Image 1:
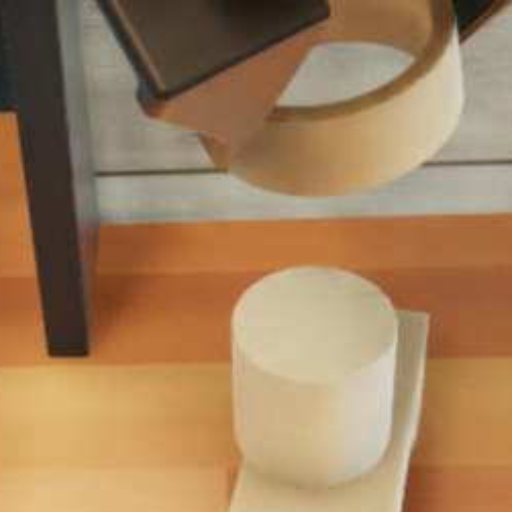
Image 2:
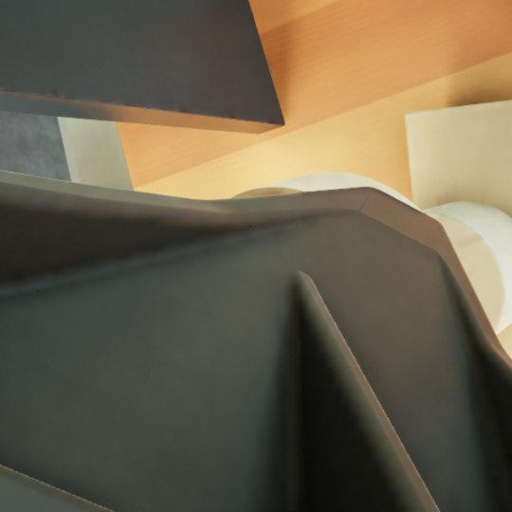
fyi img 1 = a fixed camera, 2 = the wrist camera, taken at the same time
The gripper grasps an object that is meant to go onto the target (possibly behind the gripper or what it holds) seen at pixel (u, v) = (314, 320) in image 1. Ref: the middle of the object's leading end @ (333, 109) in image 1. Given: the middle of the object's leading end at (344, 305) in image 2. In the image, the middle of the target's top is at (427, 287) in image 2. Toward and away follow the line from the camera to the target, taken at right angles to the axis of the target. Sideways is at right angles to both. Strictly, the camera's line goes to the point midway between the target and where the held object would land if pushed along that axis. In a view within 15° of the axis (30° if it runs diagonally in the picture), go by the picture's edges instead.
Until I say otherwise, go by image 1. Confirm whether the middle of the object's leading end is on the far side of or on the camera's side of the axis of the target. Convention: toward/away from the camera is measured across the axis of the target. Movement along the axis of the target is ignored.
far side
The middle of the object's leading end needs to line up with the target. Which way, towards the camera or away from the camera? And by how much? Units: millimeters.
3.8 mm towards
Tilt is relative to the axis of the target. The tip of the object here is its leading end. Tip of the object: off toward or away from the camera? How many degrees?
Away, 3°
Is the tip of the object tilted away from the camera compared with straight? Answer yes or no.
yes
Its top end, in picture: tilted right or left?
left
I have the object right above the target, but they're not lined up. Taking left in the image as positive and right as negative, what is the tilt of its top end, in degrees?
9°
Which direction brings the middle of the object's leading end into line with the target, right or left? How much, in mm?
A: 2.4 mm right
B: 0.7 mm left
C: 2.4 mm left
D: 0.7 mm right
C
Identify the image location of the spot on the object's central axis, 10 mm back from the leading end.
(324, 59)
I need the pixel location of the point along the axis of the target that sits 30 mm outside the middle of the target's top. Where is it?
(316, 187)
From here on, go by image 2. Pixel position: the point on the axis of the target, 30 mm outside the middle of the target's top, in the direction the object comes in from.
(368, 317)
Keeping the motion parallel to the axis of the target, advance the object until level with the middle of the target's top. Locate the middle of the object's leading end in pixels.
(434, 265)
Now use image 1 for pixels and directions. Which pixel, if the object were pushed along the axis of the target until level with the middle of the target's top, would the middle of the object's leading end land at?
(328, 305)
